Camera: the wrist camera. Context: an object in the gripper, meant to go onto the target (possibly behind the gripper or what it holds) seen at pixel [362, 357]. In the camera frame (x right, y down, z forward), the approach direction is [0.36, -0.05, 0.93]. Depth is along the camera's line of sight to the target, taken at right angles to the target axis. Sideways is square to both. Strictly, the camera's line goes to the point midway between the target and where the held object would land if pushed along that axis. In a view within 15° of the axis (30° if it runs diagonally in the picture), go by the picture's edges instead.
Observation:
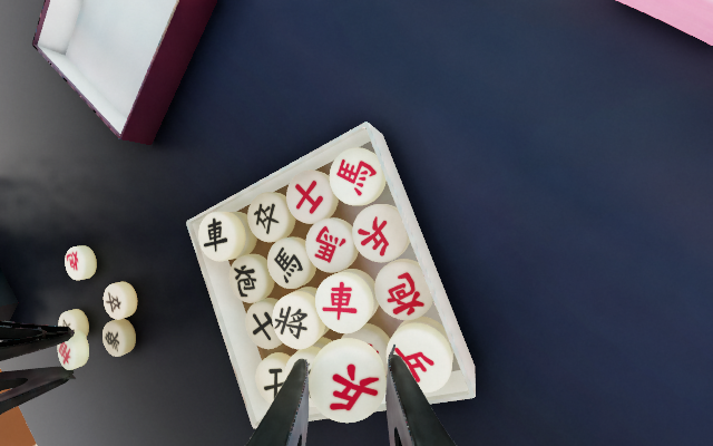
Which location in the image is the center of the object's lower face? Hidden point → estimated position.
[347, 371]
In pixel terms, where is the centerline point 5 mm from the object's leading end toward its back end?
[347, 379]
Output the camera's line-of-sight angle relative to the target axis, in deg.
34.1°
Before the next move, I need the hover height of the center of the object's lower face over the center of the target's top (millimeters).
29.4 mm
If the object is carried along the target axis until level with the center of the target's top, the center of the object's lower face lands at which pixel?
[372, 337]
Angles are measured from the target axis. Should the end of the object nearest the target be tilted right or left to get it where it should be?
right
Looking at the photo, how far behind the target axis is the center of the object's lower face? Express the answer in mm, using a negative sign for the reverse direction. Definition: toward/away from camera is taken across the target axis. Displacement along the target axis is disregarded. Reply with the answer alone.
-11.1
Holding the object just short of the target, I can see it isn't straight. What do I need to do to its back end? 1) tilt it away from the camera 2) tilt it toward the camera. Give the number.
1
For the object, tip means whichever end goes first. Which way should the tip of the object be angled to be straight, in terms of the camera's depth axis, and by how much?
Toward the camera, 13.8°
